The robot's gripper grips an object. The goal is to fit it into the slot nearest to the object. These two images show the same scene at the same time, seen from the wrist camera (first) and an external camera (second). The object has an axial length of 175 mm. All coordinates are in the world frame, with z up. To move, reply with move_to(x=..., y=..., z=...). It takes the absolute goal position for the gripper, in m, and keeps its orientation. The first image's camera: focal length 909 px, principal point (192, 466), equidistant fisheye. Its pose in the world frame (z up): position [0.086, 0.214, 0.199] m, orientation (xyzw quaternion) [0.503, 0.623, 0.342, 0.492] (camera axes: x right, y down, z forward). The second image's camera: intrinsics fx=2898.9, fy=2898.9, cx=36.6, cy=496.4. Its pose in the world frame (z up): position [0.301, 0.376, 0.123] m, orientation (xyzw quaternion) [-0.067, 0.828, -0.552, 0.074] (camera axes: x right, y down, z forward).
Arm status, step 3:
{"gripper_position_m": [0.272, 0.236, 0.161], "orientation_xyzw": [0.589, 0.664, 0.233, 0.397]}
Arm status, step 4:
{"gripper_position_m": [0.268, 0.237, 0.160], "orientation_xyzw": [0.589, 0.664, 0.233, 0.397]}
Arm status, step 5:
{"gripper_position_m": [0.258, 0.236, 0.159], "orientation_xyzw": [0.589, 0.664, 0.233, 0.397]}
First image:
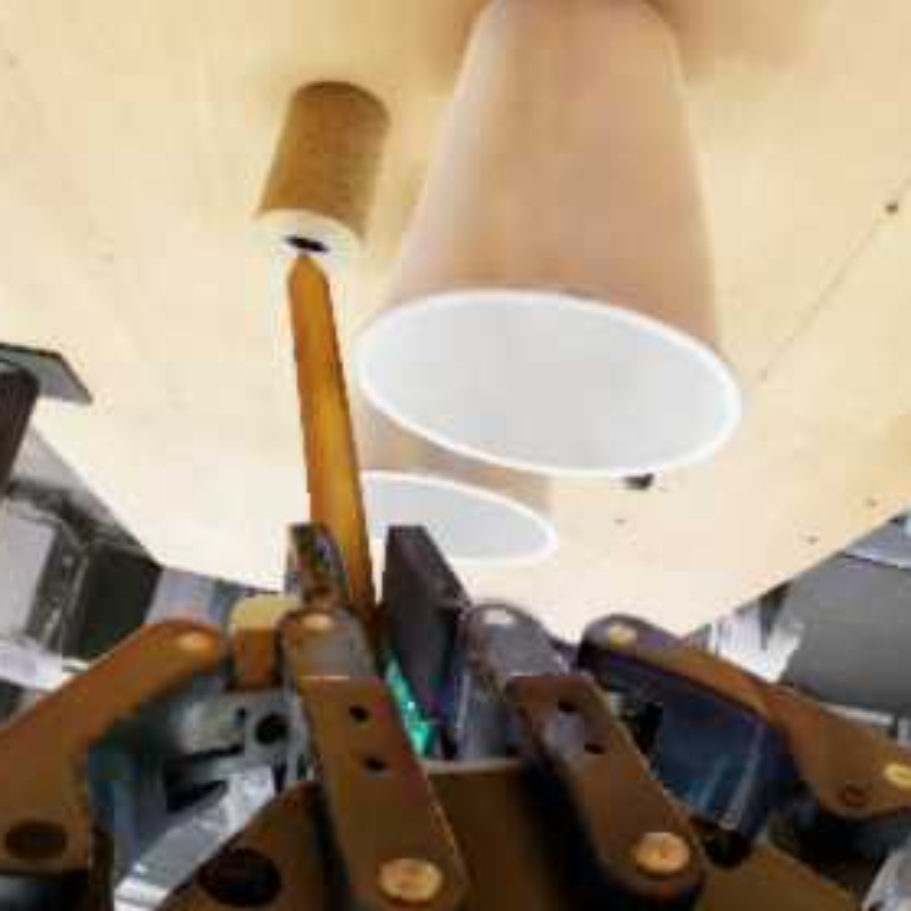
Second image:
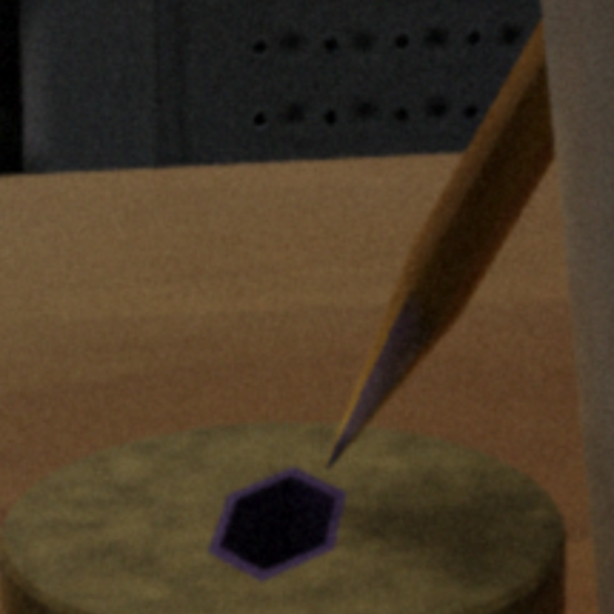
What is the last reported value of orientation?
[0.589, 0.664, 0.233, 0.397]
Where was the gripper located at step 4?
[0.268, 0.237, 0.160]
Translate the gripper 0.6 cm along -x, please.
move_to(x=0.252, y=0.236, z=0.159)
